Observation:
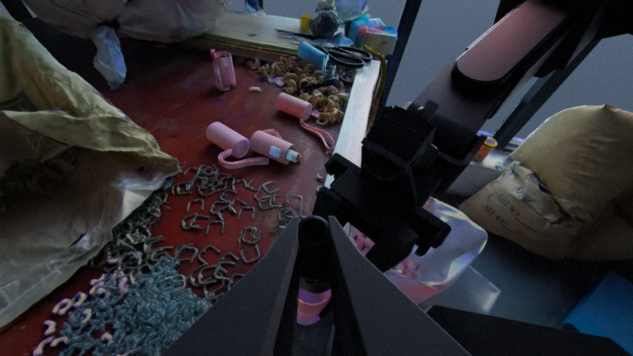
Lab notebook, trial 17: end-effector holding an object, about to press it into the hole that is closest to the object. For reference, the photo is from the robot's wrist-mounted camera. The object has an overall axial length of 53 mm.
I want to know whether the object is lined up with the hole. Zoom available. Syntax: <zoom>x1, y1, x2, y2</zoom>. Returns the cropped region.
<zoom>230, 170, 390, 330</zoom>
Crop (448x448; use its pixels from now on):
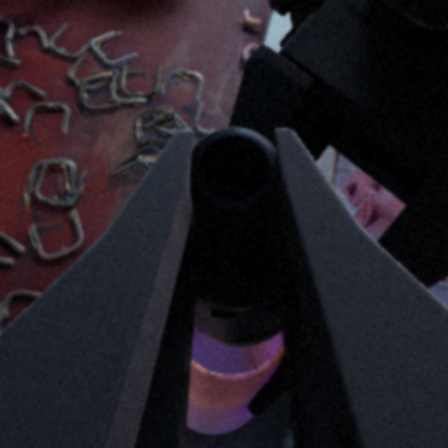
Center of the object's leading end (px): (239, 277)
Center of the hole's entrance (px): (230, 312)
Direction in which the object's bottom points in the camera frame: [0.01, 0.61, 0.79]
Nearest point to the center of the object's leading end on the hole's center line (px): (242, 266)
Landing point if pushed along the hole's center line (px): (228, 322)
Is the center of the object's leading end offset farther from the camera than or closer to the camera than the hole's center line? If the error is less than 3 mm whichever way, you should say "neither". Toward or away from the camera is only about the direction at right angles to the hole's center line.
neither
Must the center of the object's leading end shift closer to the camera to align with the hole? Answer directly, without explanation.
No
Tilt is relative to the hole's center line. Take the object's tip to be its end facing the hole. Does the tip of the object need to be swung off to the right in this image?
No.
